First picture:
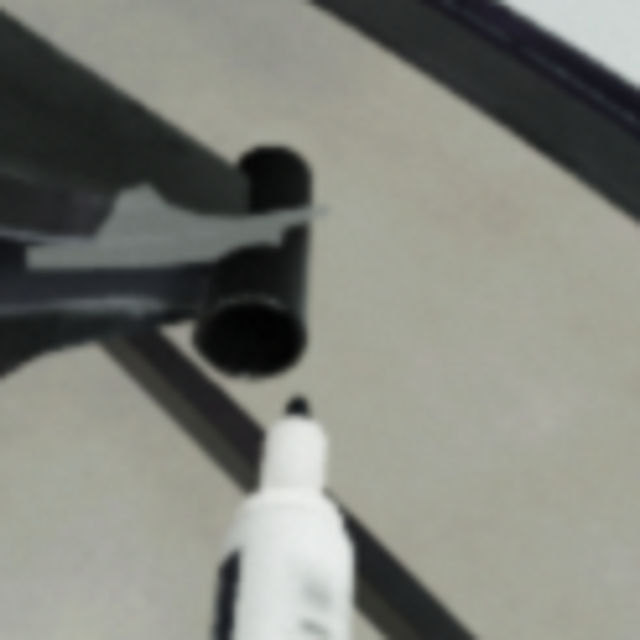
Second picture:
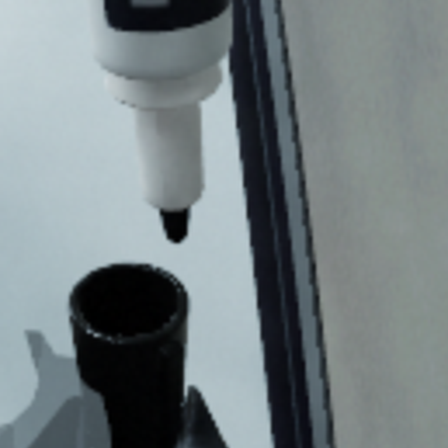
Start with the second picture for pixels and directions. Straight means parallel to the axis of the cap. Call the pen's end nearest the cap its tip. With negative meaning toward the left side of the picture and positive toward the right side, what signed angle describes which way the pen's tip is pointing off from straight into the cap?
+4°

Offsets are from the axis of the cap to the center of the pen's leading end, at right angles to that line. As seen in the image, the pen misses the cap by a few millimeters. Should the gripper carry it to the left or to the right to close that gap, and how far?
To the left, 5.9 mm

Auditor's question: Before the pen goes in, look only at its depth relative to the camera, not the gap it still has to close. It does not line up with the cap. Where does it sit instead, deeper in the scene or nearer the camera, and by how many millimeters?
Deeper in the scene, 7.5 mm

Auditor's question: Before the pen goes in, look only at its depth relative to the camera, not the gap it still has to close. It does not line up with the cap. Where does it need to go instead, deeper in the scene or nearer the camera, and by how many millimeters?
Nearer the camera, 7.5 mm

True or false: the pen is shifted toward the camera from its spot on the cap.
False
